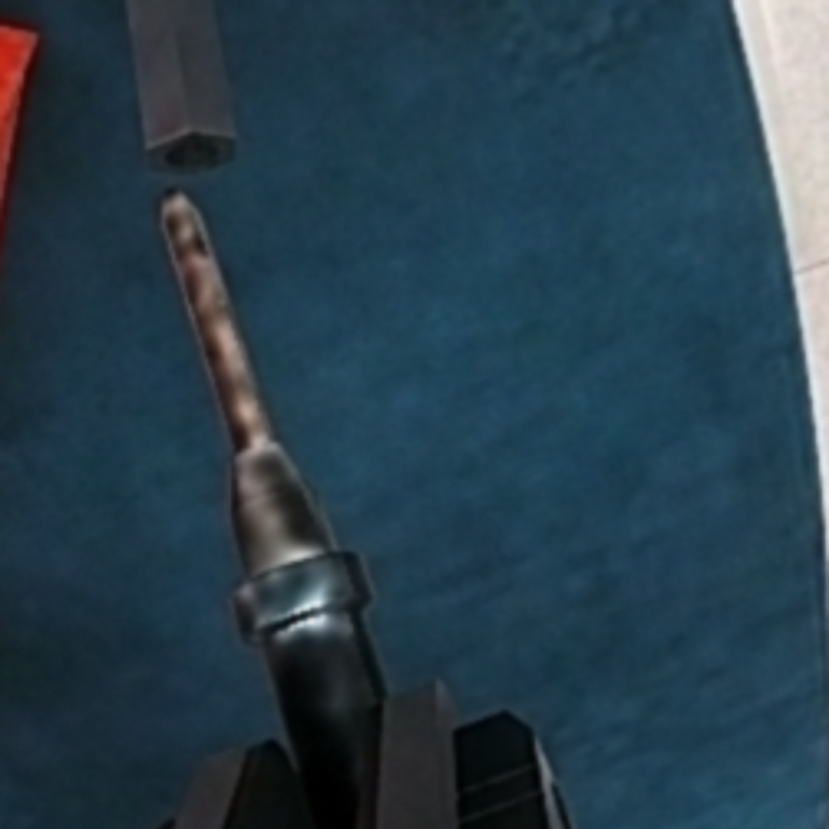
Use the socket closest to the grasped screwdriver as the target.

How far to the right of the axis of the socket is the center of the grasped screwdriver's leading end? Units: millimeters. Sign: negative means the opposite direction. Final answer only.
-2.9

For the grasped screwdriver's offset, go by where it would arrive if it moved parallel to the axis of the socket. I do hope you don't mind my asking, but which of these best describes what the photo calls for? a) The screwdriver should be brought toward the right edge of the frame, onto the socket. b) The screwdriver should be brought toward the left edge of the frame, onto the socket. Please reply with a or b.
a

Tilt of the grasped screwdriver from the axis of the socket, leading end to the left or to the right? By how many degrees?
Left, 9°

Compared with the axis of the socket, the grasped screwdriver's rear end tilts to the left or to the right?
Right

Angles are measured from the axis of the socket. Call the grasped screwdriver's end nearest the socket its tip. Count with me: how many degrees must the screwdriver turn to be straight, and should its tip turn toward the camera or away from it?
9 degrees, toward the camera.
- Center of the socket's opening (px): (191, 154)
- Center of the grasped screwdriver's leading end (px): (172, 192)
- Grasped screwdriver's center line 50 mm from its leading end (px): (301, 596)
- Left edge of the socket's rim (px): (164, 158)
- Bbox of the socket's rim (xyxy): [164, 142, 219, 167]
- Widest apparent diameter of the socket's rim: 56 px
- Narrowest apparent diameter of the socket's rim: 23 px
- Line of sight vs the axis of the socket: 65°
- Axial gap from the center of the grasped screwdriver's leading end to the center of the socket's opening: 5.1 mm
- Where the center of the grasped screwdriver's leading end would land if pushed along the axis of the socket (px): (167, 153)
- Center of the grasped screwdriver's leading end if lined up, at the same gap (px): (197, 193)
